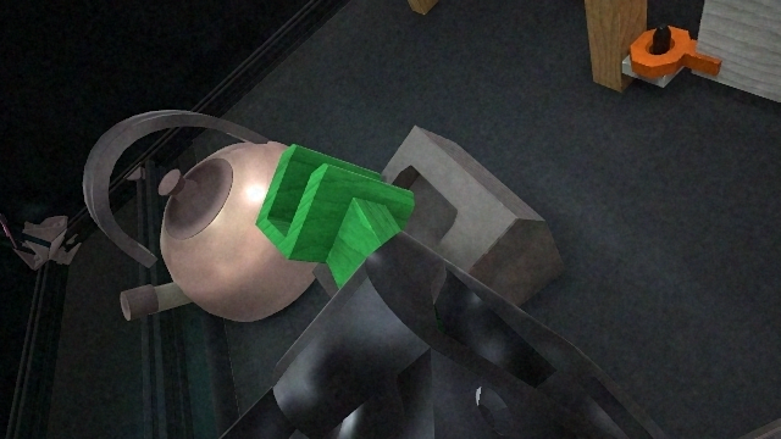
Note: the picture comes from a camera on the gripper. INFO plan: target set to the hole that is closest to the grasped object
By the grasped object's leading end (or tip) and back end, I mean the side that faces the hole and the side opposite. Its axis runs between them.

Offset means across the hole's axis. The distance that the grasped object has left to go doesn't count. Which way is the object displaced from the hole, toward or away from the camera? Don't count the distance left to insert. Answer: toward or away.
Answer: away
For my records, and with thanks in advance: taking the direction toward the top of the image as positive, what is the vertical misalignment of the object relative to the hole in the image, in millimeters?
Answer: +1 mm
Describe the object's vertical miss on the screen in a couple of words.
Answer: Too far up
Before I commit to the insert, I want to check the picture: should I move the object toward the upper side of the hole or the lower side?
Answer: Move it toward the lower side in the picture.
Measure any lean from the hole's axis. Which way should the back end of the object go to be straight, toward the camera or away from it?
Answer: Toward the camera, by 8°.
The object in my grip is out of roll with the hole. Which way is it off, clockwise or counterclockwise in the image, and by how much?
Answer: Counterclockwise, by 16°.
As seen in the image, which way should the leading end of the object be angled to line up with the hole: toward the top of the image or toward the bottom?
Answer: top
